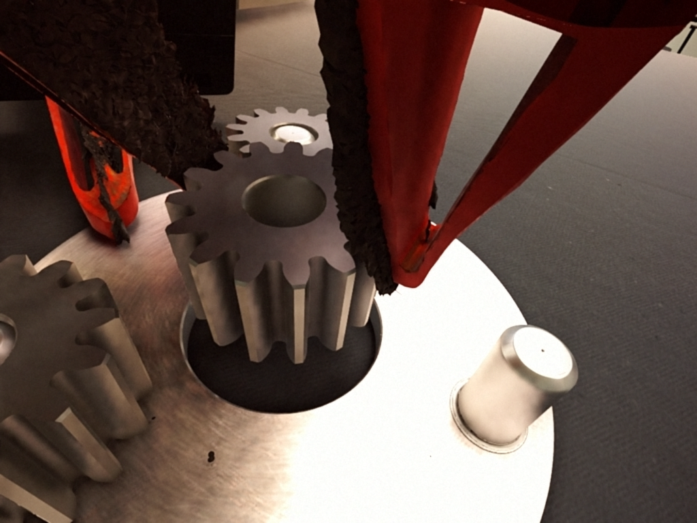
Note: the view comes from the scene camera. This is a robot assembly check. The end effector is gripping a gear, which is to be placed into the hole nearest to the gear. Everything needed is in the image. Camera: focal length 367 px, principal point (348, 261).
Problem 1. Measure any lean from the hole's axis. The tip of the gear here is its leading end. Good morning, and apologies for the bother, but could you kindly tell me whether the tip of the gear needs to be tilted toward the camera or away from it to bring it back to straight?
Toward

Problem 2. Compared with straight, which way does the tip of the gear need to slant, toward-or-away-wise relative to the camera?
Toward the camera

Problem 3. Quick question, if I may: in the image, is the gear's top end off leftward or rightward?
It is off 2° leftward.

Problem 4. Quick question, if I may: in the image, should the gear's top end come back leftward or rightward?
It should come back 2° rightward.

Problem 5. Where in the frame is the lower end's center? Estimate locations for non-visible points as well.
(287, 282)

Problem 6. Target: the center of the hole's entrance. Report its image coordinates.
(286, 316)

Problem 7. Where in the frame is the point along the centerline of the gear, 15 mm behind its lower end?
(286, 237)

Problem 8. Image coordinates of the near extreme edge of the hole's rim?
(283, 412)

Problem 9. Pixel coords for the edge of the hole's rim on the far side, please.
(288, 251)

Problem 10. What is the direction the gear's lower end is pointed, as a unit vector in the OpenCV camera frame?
[-0.10, 0.67, 0.74]

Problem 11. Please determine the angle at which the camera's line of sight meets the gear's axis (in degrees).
39°

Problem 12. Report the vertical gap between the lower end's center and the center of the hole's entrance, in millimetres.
12.8 mm

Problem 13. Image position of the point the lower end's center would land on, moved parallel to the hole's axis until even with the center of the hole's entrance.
(286, 316)

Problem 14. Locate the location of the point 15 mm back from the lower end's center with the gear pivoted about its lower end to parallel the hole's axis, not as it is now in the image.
(289, 234)
